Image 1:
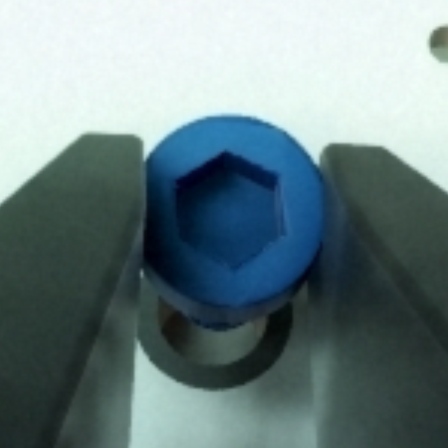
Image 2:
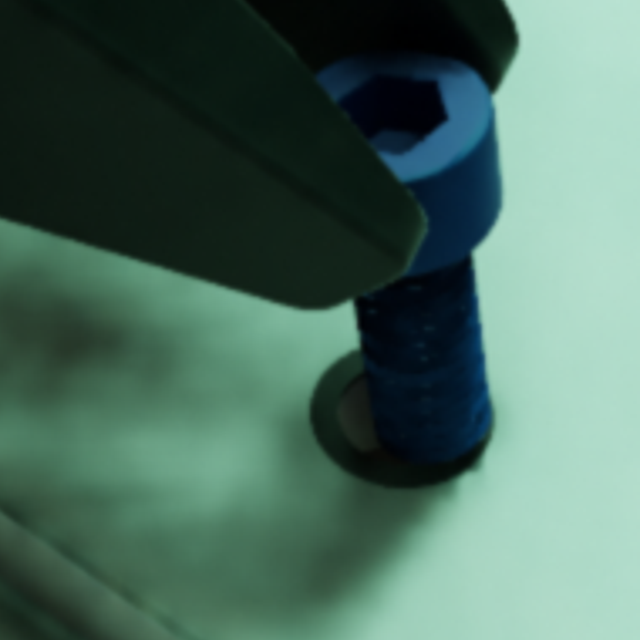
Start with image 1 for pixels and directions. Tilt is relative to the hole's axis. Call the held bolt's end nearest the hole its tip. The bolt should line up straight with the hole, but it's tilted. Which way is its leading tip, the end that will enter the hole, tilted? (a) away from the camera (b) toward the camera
a
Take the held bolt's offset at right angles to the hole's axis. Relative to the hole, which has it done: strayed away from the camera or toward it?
away
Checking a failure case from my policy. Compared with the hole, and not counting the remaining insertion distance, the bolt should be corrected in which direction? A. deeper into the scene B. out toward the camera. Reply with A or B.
B
